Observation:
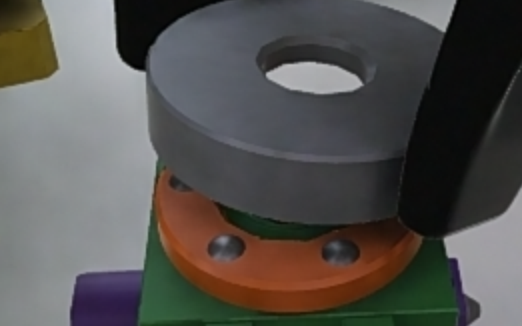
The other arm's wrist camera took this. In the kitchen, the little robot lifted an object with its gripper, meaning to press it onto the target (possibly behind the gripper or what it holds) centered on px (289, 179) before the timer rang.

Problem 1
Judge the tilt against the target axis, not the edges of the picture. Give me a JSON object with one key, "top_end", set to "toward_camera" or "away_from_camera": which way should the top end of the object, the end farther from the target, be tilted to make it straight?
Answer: {"top_end": "toward_camera"}
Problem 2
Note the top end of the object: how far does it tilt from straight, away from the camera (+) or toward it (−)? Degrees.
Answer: 6°
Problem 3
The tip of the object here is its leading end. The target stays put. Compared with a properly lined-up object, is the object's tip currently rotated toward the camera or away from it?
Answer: The tip is rotated 6° toward the camera.
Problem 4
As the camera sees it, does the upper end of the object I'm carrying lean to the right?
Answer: Yes
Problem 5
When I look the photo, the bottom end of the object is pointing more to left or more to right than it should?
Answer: left
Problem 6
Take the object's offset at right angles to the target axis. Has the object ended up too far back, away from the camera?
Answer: Yes
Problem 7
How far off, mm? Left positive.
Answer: -3.2 mm
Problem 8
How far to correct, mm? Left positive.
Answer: 3.2 mm
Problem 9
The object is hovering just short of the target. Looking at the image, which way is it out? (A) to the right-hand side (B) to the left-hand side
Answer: A
